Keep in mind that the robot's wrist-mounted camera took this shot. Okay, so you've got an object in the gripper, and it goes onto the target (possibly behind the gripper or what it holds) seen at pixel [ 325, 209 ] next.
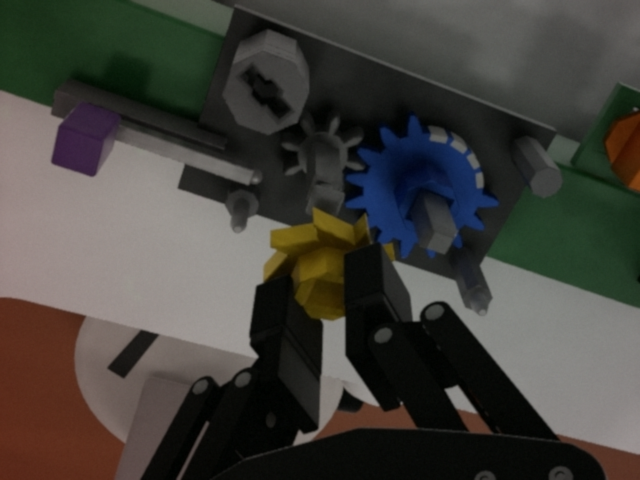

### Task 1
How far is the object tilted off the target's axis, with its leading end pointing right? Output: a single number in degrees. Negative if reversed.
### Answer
-0.5
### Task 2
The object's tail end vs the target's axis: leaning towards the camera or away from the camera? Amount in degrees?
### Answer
Away, 15.9°
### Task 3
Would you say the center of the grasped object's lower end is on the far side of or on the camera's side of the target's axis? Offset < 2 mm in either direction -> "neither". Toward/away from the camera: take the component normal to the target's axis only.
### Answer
Far side
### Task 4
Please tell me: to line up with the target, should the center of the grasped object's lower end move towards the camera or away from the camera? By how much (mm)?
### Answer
Towards, 4.7 mm
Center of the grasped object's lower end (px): [327, 253]
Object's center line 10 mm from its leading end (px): [328, 285]
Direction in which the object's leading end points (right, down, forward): [-0.03, -0.71, 0.70]
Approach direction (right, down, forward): [-0.01, -0.49, 0.87]
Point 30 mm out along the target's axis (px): [328, 271]
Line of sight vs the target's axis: 26.8°
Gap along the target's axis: 14.5 mm
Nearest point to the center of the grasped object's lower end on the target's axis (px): [326, 236]
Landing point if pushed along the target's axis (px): [325, 225]
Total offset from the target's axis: 4.7 mm
